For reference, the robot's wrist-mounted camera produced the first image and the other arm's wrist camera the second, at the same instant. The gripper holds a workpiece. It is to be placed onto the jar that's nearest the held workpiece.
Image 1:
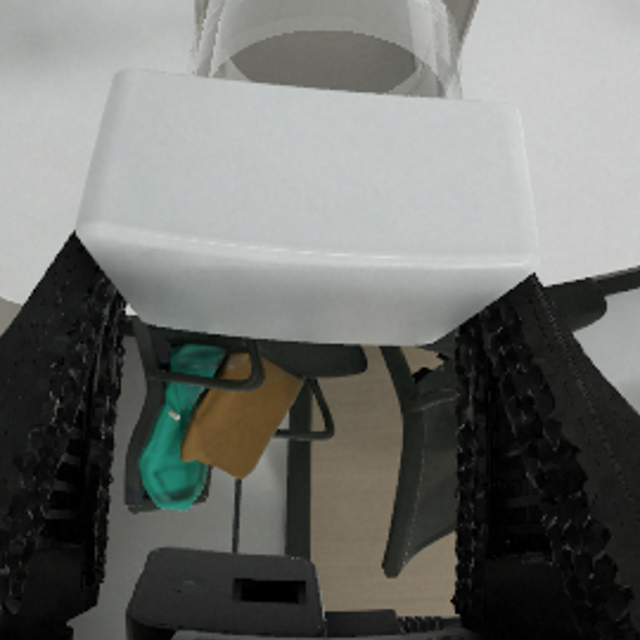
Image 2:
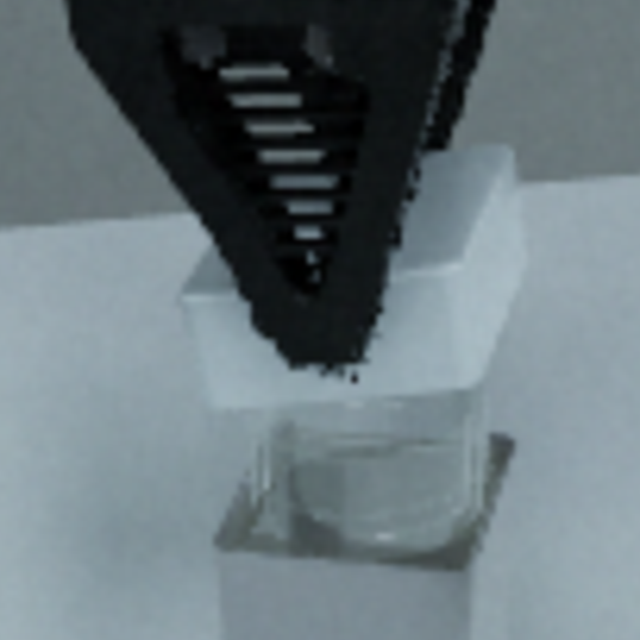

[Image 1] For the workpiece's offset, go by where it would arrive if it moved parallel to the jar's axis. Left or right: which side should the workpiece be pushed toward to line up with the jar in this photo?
right

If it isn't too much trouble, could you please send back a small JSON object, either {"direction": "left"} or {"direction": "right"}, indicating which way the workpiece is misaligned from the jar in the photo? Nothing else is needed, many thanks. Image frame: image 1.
{"direction": "left"}

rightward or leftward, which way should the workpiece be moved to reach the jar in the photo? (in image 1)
rightward

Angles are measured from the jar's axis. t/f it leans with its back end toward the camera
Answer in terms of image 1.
false

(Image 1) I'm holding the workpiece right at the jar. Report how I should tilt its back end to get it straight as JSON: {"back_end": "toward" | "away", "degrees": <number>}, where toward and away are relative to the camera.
{"back_end": "toward", "degrees": 9.3}
